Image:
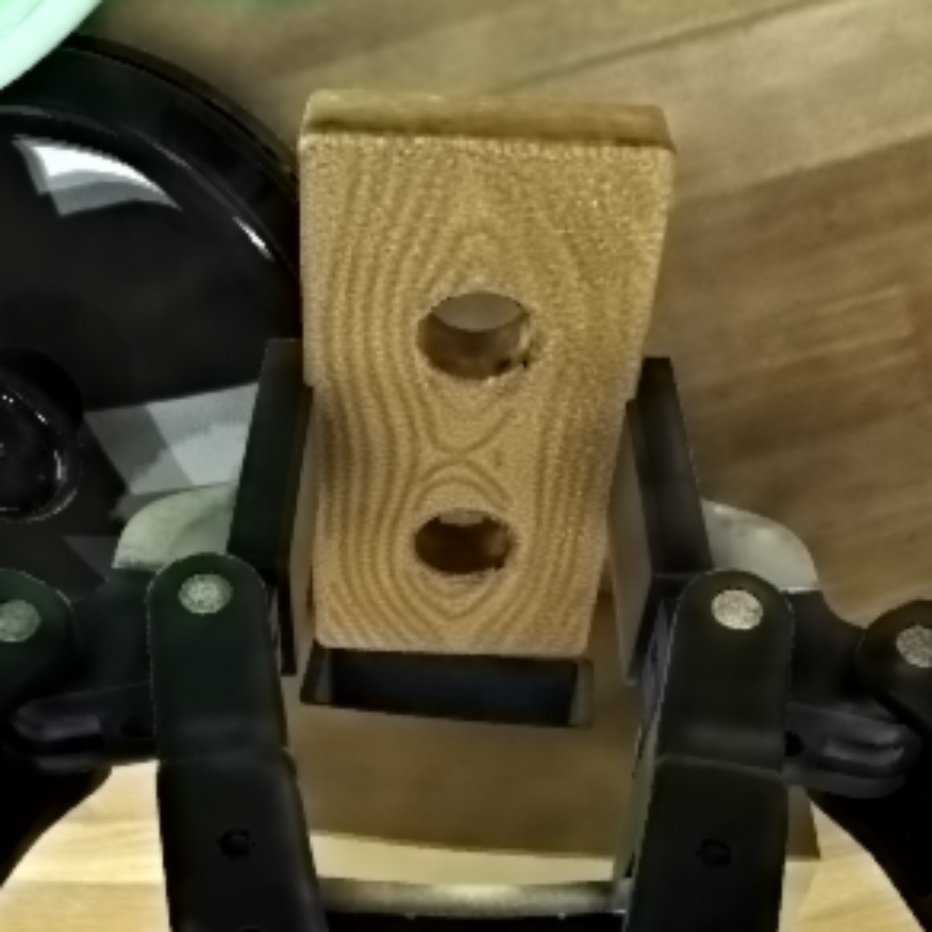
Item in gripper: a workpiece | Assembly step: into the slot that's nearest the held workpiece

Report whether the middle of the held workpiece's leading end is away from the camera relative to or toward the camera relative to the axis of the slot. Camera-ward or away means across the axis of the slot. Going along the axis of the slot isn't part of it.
Toward

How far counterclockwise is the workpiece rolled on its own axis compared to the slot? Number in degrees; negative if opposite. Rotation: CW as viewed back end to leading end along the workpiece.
+4.7

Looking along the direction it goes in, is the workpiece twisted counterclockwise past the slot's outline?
Yes.

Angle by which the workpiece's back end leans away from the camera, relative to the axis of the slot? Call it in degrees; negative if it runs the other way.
-9.8
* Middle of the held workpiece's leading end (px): (451, 629)
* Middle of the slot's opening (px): (449, 683)
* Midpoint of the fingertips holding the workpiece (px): (467, 399)
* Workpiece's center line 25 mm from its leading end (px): (459, 523)
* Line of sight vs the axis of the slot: 44.0°
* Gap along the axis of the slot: 30.4 mm
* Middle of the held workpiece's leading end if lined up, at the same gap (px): (457, 557)
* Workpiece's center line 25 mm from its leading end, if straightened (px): (459, 502)
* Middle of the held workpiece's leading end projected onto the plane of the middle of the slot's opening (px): (442, 754)
